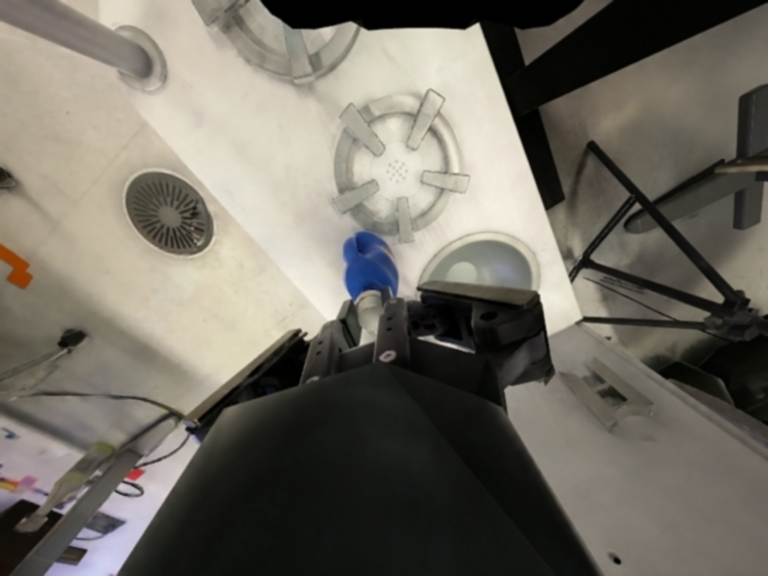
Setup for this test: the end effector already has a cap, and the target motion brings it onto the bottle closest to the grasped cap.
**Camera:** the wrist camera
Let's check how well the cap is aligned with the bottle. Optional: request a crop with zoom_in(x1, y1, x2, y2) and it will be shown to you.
zoom_in(300, 250, 400, 350)
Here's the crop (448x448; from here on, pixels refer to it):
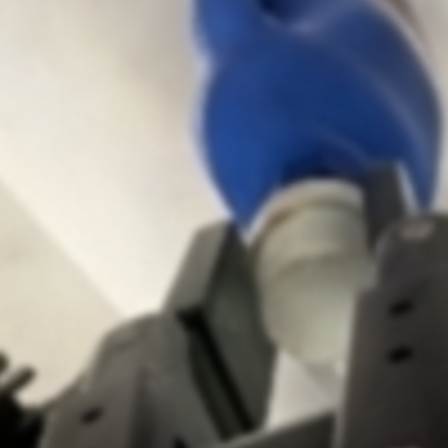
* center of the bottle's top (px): (321, 219)
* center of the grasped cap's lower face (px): (322, 245)
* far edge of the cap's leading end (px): (321, 310)
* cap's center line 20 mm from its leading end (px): (322, 299)
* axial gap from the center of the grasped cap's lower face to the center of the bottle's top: 11 mm
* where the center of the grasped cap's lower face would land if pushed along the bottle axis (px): (322, 216)
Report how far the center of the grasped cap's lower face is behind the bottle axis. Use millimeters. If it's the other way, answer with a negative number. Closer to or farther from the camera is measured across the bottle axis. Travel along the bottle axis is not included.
-1
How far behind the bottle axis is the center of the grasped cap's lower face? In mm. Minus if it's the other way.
-1
